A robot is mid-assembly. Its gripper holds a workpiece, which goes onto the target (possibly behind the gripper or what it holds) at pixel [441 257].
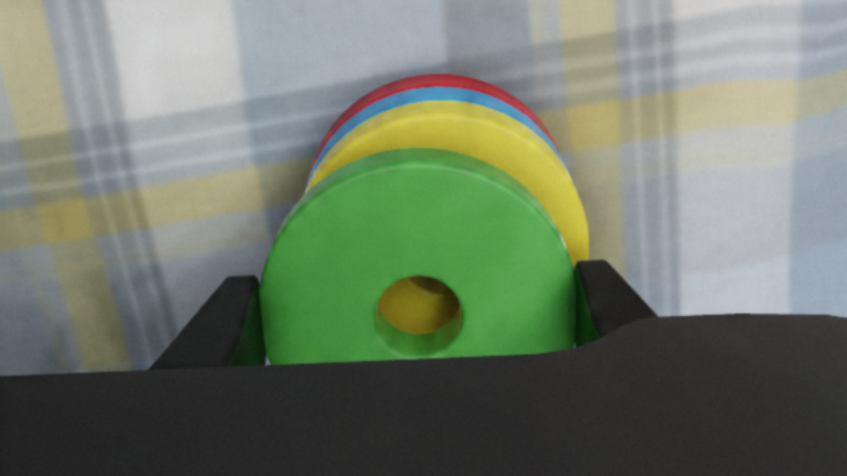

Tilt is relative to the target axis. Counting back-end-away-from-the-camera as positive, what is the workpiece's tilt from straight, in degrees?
-3.0 degrees
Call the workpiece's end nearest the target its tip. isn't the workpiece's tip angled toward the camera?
no
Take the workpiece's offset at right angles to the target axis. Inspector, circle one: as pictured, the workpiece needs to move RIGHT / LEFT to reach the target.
Right
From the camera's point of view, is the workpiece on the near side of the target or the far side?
The far side.
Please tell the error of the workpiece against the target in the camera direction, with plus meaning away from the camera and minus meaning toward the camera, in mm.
+2.9 mm
